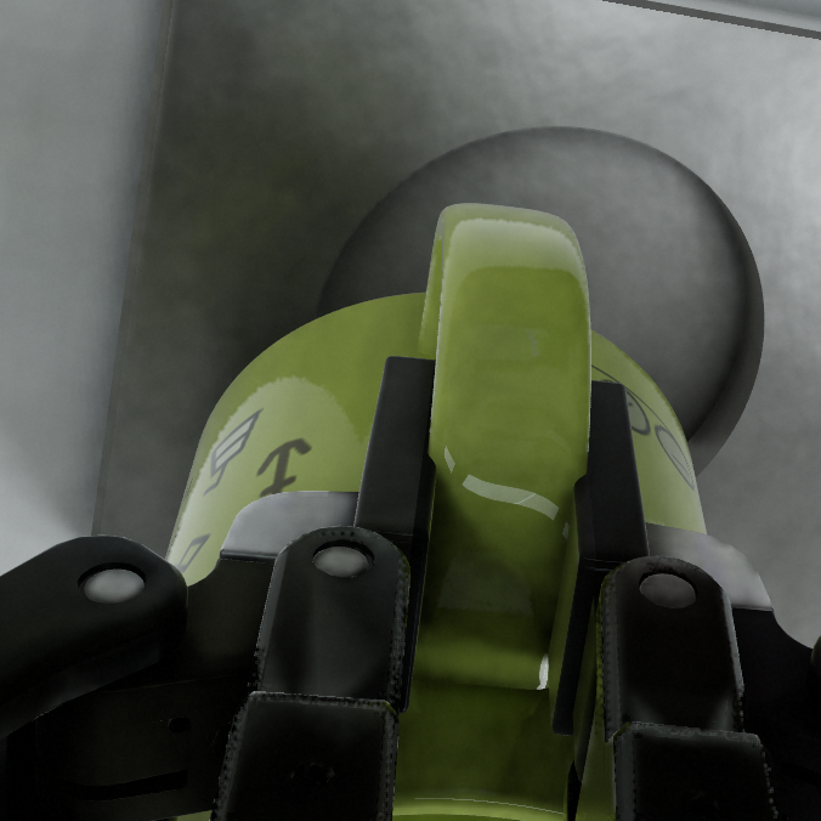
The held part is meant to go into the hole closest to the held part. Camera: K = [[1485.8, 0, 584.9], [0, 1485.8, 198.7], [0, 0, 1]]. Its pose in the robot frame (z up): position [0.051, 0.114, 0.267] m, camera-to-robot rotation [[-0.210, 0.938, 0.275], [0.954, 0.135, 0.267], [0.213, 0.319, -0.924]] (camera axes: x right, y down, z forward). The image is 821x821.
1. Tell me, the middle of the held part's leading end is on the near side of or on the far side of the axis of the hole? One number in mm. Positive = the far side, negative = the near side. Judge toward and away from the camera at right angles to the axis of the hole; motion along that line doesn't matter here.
6
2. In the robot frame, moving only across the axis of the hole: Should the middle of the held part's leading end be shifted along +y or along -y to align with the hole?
+y
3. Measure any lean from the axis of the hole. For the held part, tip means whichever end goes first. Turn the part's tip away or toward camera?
away
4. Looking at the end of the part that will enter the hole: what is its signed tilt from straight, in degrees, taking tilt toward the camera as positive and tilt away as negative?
7°
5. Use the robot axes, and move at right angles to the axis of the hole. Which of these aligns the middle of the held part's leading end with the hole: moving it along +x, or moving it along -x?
-x
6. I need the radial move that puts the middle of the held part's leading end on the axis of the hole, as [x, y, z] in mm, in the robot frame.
[-17.2, 19.1, 0.0]
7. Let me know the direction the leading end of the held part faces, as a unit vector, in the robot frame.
[-0.20, 0.12, -0.97]
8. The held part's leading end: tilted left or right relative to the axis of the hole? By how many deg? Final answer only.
11° right
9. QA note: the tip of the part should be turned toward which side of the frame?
Left
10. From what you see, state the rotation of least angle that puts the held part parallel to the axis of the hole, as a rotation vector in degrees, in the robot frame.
[-7, -11, 0]
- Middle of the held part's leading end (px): [446, 500]
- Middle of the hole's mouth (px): [544, 349]
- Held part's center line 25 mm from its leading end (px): [441, 607]
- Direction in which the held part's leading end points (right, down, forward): [-0.05, -0.48, 0.88]
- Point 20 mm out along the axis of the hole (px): [565, 396]
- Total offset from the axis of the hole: 26 mm
